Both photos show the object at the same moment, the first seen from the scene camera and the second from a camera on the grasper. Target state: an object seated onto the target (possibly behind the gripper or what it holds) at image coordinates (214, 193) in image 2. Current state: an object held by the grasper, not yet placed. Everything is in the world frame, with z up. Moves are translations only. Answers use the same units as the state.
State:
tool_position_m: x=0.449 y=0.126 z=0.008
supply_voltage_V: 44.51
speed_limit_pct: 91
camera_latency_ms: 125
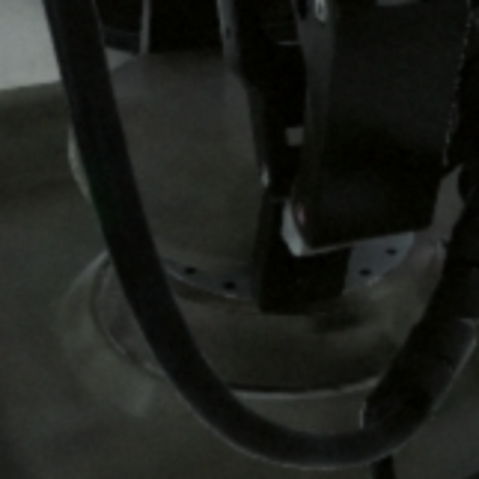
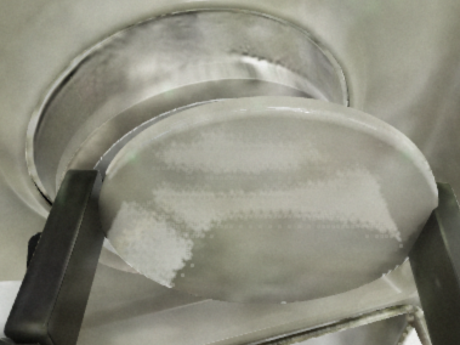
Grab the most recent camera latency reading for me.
125 ms
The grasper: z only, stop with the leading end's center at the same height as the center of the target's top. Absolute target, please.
x=0.449 y=0.126 z=-0.007
